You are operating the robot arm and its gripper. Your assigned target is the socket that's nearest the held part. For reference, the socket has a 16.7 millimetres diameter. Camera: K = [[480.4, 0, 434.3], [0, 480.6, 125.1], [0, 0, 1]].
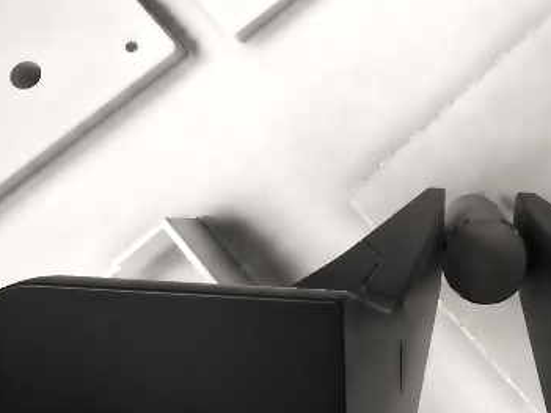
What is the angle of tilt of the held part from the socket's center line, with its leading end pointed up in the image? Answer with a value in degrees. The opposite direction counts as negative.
9

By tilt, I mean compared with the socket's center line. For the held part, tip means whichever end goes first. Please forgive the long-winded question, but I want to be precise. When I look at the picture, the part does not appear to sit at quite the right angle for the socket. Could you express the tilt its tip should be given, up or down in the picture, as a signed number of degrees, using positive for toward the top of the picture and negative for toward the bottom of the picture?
-9°

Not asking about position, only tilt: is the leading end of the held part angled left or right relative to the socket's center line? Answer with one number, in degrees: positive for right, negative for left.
5

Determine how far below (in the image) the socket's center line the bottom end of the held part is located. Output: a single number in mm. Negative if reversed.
0.2

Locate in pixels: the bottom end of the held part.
(472, 222)

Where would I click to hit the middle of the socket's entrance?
(482, 221)

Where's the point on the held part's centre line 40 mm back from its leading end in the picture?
(481, 250)

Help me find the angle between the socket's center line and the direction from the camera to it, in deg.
9 degrees

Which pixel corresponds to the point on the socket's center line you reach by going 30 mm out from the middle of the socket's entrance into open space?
(501, 220)

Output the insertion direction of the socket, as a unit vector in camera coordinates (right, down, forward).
[-0.05, 0.21, 0.98]

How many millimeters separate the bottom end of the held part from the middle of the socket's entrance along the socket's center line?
Can't tell exactly from nearly end-on: about 0 to 13 mm. A look from the side would help.

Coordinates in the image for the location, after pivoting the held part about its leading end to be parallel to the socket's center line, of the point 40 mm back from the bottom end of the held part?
(497, 220)

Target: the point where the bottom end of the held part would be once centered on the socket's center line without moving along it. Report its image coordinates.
(483, 221)

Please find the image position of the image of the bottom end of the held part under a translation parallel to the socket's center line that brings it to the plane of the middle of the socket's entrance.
(470, 222)
